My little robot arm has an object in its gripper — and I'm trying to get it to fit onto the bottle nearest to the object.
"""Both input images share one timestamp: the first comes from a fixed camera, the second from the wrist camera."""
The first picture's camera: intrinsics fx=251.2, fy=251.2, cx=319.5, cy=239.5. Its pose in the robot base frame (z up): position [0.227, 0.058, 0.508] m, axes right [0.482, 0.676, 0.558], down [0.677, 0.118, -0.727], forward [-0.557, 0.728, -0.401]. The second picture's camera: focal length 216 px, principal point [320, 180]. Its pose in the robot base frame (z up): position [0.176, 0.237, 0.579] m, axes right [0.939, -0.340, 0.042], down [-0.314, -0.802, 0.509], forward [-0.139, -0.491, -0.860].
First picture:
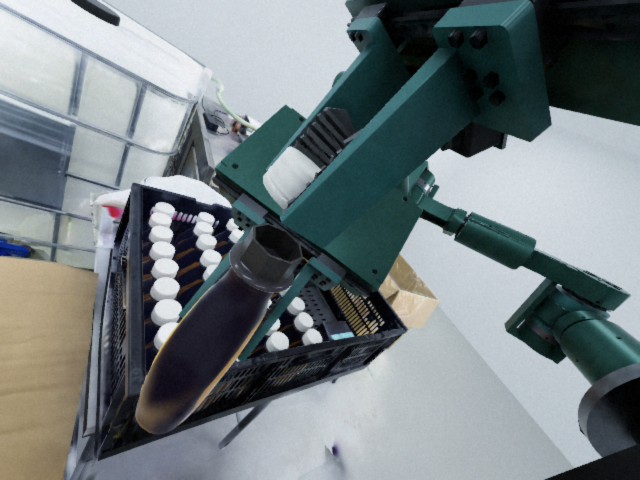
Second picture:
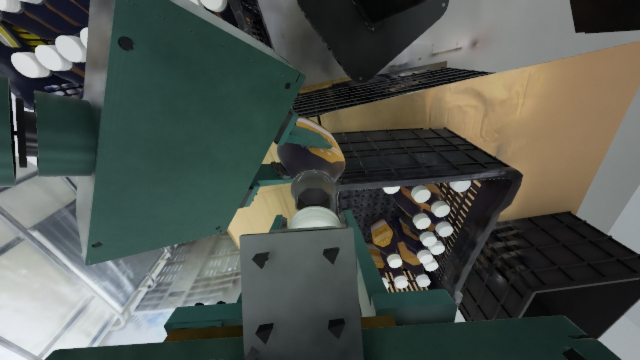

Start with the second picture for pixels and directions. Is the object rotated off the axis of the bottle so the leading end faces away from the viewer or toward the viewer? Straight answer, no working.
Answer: Away
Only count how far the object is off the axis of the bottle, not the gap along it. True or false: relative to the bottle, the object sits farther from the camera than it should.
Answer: True
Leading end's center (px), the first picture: [293, 202]
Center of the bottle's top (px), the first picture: [278, 242]
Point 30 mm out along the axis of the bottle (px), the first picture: [309, 197]
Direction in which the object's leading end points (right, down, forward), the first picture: [-0.68, 0.66, 0.31]
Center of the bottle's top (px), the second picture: [314, 202]
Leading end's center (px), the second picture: [314, 228]
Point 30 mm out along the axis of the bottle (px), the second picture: [314, 229]
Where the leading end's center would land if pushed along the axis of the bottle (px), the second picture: [314, 207]
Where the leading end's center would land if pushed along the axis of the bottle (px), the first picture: [269, 238]
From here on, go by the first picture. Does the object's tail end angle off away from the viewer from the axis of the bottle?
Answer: Yes
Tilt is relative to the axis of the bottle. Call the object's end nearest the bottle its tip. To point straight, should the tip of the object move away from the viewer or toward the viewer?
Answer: away
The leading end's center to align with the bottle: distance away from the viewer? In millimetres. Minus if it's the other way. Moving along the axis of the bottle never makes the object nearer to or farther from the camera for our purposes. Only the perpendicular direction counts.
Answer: 2
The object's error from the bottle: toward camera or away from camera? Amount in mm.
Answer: Toward camera, 2 mm.
